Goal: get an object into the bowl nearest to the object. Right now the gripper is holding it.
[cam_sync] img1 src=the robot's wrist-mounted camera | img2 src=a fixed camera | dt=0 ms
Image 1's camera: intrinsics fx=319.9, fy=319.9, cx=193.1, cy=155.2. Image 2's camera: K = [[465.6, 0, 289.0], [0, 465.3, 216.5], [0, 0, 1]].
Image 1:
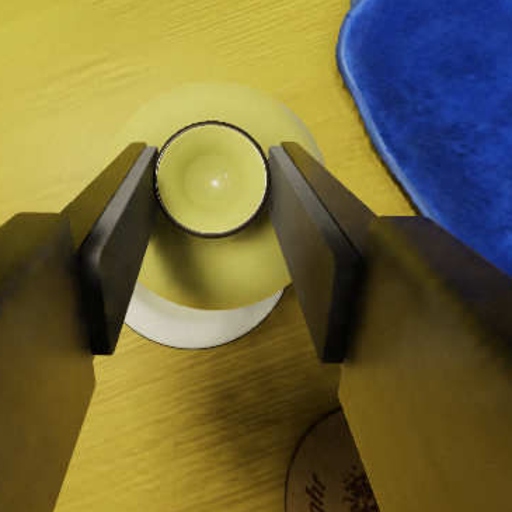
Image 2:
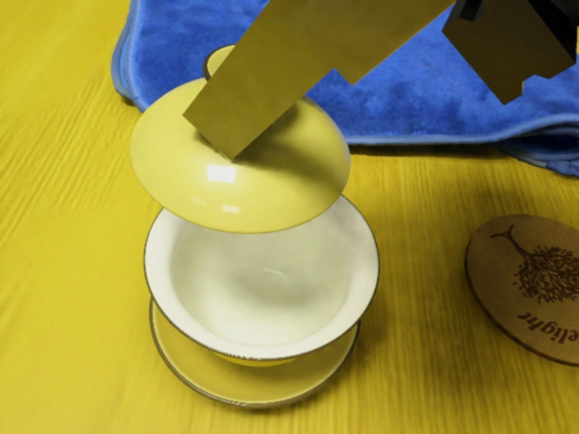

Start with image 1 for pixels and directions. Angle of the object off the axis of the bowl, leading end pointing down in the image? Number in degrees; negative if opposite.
-3
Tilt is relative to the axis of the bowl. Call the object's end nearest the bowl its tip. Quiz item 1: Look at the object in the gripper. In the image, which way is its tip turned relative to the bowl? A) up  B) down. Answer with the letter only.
A
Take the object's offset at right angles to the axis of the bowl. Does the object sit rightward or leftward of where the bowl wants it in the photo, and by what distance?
Rightward, 10.2 mm
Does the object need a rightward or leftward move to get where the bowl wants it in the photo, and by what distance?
Leftward, 10.2 mm
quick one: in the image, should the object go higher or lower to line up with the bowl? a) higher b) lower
b
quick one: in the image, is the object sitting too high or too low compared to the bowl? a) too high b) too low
a
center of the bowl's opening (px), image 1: (190, 234)
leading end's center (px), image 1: (211, 188)
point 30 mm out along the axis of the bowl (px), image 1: (183, 235)
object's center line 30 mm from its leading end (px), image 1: (211, 178)
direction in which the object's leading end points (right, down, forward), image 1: [0.06, 0.18, 0.98]
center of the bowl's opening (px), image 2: (265, 247)
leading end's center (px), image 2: (243, 148)
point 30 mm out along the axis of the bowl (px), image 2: (269, 195)
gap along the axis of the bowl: 0.0367 m
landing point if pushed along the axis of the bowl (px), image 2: (242, 215)
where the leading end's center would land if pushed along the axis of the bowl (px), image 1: (213, 199)
